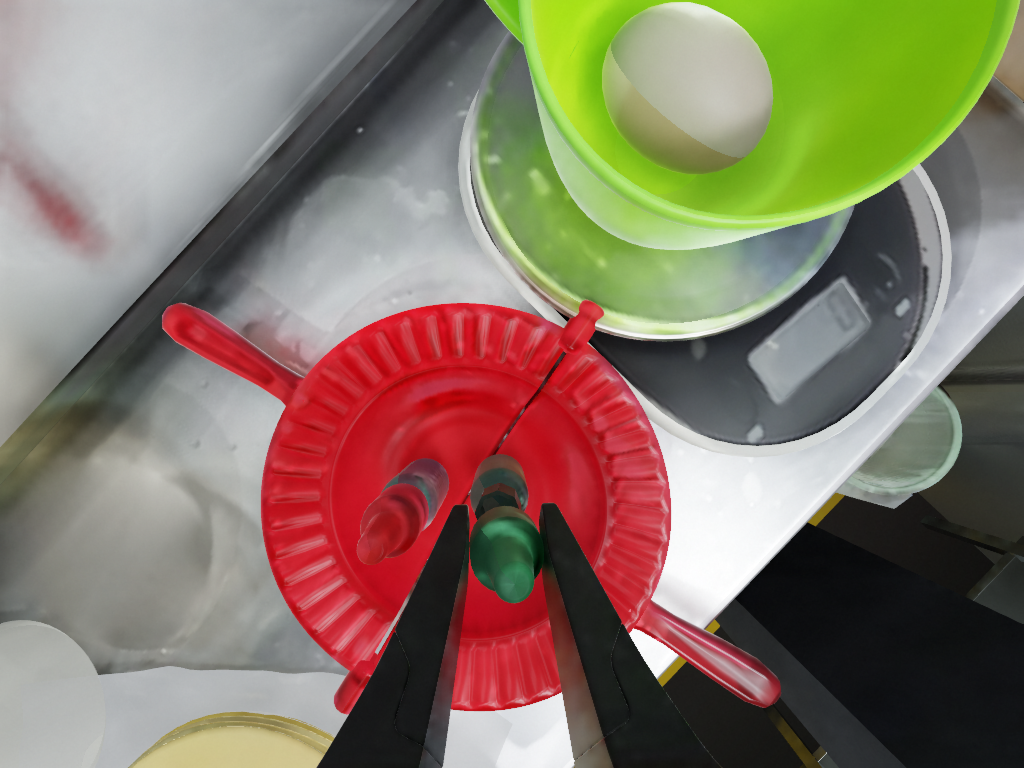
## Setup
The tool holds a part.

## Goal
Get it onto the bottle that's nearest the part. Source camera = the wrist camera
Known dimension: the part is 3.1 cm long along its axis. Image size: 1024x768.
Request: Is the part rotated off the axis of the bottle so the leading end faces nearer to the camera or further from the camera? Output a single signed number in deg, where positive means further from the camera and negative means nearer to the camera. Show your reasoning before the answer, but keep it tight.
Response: Leading end at [504, 539]
30 mm back along its center line: [507, 581]
If it were straight, that would be at [498, 592]
The difference has a component of 12.5 px nearer to the camera
At about 4.55 px/mm, that's 12.5 / 4.55 = 2.7 mm
Its rear end leans asin(2.7 / 30) = 5° that way, so its leading end points further from the camera
Final answer: 5

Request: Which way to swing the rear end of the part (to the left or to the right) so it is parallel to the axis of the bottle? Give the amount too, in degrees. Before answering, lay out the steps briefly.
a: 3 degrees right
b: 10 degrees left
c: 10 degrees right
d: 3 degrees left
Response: Leading end at [504, 539]
30 mm back along its center line: [507, 581]
If it were straight, that would be at [498, 592]
The difference has a component of 7.6 px to the right
At about 4.55 px/mm, that's 7.6 / 4.55 = 1.7 mm
Its rear end leans asin(1.7 / 30) = 3° that way, so its leading end points to the left
Final answer: d

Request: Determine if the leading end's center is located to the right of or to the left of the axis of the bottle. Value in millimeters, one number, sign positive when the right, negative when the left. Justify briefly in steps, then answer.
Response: Leading end at [504, 539], bottle at [497, 513]
Gap along the axis ≈ 18.8 mm
Pushed straight on, it lands at [506, 518]
Its miss has a component of 9.3 px to the right
Scale that way ≈ 2.91 px/mm
Offset = 9.3 / 2.91 = 3.2 mm
Final answer: 3.2

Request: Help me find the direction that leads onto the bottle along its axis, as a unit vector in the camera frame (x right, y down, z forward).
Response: [0.02, 0.01, 1.00]

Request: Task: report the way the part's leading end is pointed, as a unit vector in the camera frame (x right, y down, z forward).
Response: [-0.05, 0.09, 0.99]
